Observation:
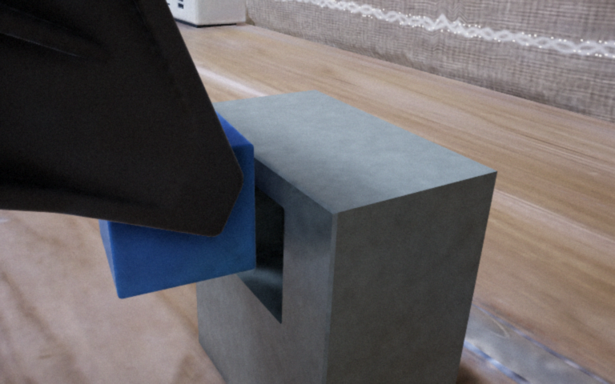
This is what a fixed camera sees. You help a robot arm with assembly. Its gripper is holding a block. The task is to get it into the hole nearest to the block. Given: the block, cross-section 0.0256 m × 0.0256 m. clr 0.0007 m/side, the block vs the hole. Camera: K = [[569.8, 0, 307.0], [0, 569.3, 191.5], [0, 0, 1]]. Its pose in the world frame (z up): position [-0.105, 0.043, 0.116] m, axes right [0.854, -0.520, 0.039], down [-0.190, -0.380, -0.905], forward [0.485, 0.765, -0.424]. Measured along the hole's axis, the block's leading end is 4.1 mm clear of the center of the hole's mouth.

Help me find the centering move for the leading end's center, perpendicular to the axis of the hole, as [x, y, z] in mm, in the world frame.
[0.0, 0.3, -14.1]

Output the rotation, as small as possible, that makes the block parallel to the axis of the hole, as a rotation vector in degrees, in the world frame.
[0, 1, 7]

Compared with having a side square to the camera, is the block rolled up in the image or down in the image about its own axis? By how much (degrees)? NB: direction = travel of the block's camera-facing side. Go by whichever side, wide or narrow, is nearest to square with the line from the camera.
Down, 25°

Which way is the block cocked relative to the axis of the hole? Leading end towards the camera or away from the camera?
Towards

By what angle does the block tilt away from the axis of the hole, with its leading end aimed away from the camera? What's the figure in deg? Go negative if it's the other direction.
-6

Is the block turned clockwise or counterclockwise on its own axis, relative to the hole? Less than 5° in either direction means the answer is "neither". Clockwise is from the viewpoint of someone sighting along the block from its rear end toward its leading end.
neither

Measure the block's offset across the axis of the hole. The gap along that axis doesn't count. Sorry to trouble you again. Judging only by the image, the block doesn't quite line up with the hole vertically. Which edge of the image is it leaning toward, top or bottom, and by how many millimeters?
Top, 12.1 mm

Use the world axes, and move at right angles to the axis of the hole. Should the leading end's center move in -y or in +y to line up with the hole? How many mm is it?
+y, 0.3 mm

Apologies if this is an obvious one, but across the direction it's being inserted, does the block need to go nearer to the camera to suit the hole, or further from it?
further

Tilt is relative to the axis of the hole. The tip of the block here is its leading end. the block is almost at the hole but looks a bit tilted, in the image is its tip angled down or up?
its tip is angled down.

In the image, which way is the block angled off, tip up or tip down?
Tip down
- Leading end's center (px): [233, 184]
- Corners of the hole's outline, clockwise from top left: [223, 160], [284, 208], [281, 325], [226, 263]
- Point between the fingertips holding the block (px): [207, 173]
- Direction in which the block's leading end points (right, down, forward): [0.91, -0.16, 0.39]
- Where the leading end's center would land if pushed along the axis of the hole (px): [252, 180]
